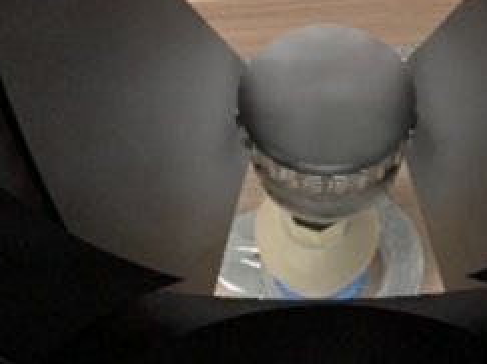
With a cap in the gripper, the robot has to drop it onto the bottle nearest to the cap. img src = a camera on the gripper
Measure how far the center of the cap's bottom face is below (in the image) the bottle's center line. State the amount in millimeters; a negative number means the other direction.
7.3

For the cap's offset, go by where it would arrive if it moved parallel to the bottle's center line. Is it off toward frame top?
No

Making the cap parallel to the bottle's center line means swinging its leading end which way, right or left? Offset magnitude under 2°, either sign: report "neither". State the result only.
neither

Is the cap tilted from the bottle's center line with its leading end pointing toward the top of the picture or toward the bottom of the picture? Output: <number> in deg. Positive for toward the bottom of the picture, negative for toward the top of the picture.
5

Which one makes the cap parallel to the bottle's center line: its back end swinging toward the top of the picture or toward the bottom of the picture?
down

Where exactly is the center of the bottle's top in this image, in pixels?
(317, 200)

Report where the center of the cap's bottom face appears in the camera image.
(326, 155)

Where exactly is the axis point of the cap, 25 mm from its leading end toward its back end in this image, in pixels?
(326, 101)

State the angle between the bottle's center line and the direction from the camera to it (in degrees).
13°

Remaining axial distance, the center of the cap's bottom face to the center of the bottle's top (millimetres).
Can't tell exactly from nearly end-on: about 62 to 82 mm. A look from the side would settle it.

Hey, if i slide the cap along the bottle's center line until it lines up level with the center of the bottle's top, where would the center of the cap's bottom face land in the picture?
(325, 218)

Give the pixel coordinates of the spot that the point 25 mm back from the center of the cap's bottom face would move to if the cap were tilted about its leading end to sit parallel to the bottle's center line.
(327, 111)
